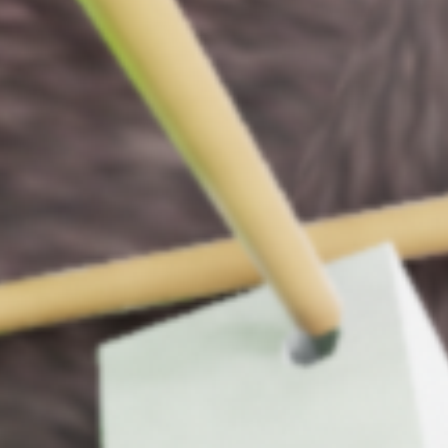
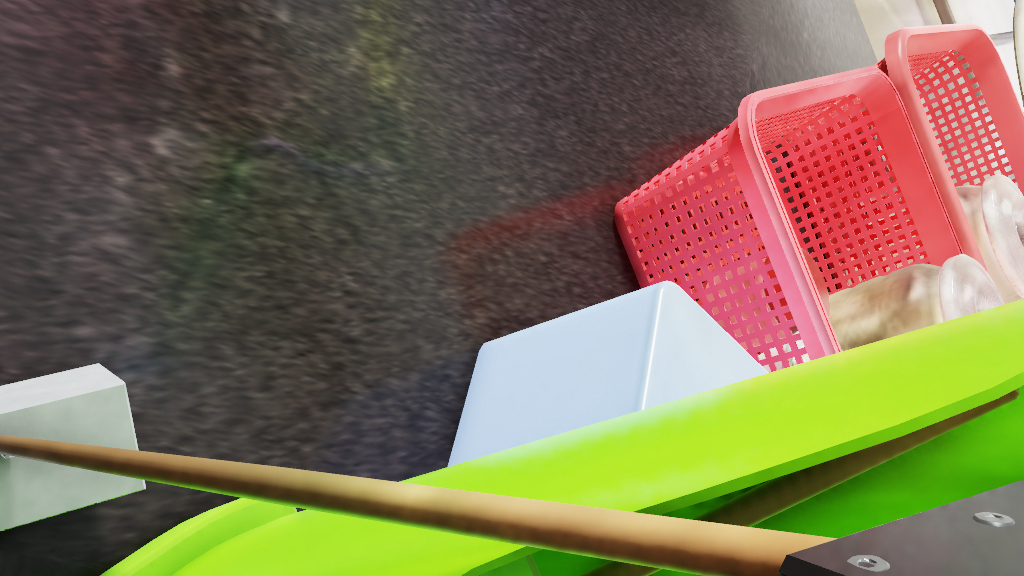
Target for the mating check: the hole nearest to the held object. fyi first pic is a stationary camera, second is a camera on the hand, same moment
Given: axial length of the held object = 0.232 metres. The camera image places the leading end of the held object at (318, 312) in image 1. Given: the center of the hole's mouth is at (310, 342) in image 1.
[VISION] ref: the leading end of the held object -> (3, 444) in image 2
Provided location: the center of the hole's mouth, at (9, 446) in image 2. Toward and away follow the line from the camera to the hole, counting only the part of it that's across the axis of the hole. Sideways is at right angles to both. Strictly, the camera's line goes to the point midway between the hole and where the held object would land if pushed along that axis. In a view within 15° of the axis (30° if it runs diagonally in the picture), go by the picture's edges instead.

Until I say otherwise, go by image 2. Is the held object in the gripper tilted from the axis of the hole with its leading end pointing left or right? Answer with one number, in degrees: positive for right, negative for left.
-19
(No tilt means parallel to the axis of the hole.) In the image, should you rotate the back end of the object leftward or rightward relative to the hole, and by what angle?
Leftward, 19°
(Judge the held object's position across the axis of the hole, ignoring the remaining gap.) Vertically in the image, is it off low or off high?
High
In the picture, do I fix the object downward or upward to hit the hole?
Fix it downward in the picture.
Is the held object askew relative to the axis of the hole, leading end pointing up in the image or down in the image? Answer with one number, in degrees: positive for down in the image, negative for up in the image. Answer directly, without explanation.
5
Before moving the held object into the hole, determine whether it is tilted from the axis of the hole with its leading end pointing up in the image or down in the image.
down
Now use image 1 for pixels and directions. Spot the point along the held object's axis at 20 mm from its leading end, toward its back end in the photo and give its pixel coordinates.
(252, 204)
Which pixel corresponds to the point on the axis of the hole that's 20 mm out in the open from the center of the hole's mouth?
(222, 177)
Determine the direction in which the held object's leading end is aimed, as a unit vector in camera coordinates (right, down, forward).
[0.21, 0.51, 0.83]
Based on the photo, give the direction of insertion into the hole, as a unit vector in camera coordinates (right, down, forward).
[0.32, 0.73, 0.60]
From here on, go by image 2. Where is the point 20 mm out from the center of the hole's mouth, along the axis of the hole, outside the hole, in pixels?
(22, 466)
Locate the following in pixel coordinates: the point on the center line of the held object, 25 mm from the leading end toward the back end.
(57, 452)
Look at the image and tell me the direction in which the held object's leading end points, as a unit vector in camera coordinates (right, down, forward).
[-0.77, 0.02, 0.64]
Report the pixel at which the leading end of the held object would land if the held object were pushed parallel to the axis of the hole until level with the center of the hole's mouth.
(2, 442)
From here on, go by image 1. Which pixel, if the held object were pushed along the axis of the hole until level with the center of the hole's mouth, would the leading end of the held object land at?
(325, 325)
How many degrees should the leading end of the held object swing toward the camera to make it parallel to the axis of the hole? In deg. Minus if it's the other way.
19
